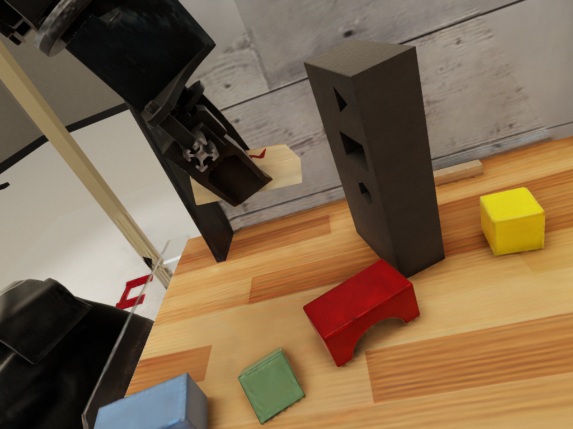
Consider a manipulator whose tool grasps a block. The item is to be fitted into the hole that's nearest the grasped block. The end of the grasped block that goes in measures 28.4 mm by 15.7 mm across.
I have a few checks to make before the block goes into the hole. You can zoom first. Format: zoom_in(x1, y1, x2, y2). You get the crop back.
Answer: zoom_in(160, 20, 430, 290)
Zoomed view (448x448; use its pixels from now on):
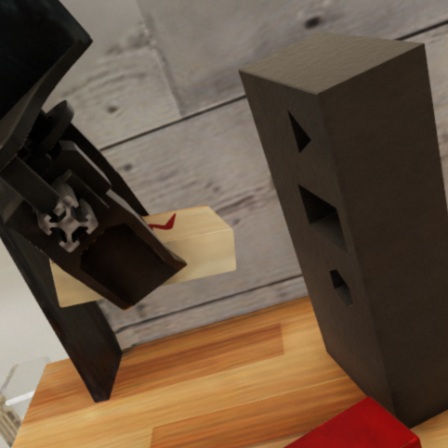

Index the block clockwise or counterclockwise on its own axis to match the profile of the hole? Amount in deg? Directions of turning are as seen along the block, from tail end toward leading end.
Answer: 1 deg clockwise

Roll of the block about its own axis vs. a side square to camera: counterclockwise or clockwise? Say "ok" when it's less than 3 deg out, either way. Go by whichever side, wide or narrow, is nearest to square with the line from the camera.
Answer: Clockwise

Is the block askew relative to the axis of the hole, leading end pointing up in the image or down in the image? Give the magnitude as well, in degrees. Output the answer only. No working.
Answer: 15 deg down

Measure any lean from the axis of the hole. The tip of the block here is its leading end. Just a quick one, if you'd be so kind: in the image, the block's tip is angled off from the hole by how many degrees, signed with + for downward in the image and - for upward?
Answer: +15°

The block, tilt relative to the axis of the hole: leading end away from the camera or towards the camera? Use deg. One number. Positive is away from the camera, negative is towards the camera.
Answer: 8

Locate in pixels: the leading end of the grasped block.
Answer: [222, 235]

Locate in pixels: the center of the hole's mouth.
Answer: [322, 217]

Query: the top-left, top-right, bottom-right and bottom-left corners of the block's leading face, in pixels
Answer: [209, 204], [234, 227], [236, 270], [212, 242]

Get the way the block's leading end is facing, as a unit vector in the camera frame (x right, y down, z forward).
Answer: [0.95, -0.21, 0.22]

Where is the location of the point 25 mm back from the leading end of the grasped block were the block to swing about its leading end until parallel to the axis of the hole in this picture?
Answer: [159, 266]
